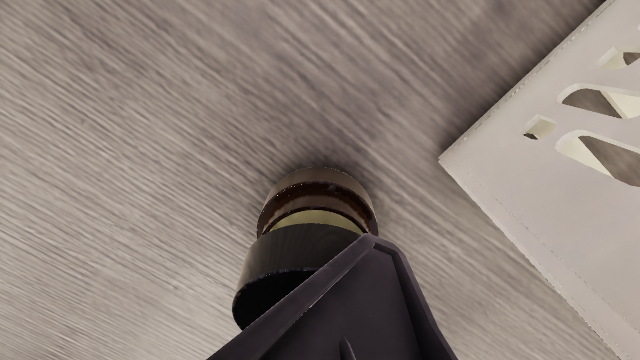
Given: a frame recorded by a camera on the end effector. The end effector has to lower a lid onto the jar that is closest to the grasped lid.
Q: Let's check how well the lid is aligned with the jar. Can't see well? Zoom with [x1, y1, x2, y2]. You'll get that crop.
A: [190, 110, 440, 360]
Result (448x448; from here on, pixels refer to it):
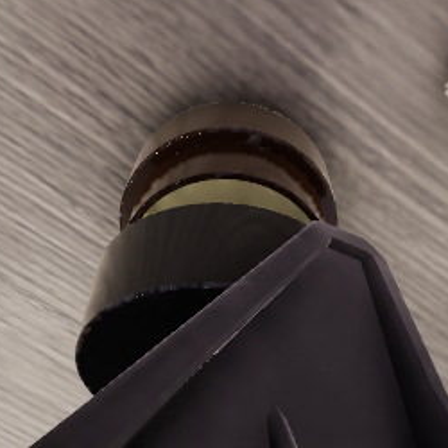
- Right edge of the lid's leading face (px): (351, 300)

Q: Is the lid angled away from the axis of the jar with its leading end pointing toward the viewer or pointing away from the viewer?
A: Toward

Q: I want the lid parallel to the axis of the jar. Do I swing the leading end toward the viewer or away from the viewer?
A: Away
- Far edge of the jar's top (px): (220, 349)
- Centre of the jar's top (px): (225, 266)
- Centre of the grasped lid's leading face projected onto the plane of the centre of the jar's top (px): (225, 267)
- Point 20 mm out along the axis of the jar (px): (221, 344)
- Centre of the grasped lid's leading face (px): (224, 292)
